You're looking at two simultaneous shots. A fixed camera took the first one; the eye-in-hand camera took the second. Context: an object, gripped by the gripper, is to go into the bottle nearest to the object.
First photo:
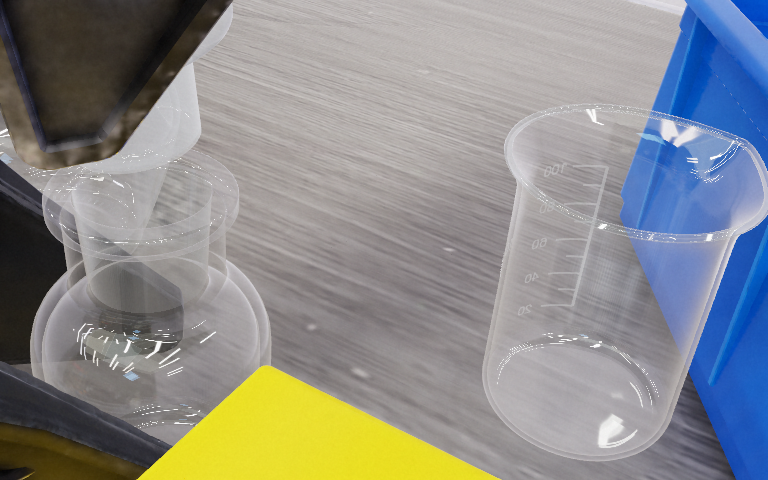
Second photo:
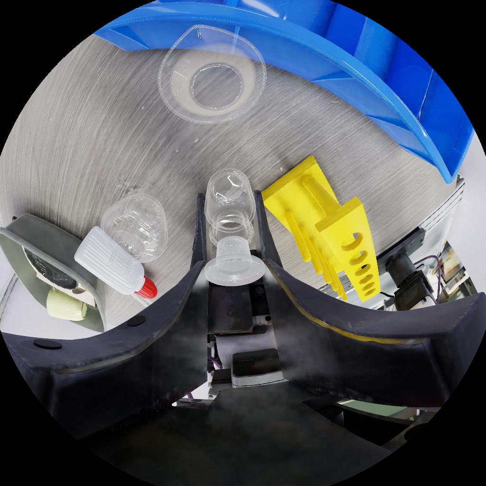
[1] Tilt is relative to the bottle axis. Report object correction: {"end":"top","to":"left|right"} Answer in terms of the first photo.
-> {"end":"top","to":"right"}
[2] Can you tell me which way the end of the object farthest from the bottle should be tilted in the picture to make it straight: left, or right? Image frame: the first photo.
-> Right
